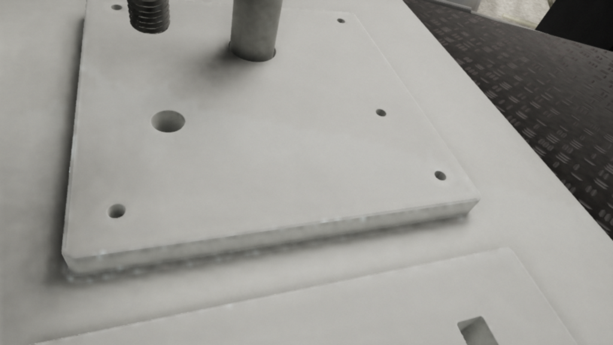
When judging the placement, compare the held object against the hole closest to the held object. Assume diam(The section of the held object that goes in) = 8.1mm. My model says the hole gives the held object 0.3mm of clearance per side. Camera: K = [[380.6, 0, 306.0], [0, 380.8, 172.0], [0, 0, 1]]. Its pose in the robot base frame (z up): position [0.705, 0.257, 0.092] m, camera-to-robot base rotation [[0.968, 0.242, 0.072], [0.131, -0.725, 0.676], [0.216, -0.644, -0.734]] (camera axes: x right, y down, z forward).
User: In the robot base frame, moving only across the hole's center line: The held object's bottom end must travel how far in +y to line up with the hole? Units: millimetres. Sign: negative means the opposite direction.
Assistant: +1.7

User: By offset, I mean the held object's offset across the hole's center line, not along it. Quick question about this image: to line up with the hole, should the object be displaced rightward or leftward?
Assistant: It should be displaced rightward.

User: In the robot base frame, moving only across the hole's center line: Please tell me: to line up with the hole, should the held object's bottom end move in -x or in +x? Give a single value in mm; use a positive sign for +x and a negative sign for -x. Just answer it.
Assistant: +1.7

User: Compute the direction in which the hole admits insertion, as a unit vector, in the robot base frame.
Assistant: [0.00, 0.00, -1.00]

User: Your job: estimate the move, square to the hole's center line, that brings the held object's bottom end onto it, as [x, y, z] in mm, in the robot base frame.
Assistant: [1.7, 1.7, 0.0]

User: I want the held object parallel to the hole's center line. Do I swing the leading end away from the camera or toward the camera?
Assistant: Toward

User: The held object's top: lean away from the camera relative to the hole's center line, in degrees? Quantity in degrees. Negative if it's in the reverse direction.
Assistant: -7
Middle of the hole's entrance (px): x=168, y=120
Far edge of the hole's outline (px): x=167, y=110
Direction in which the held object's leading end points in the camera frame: [-0.24, 0.54, 0.80]
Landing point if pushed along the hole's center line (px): x=159, y=123
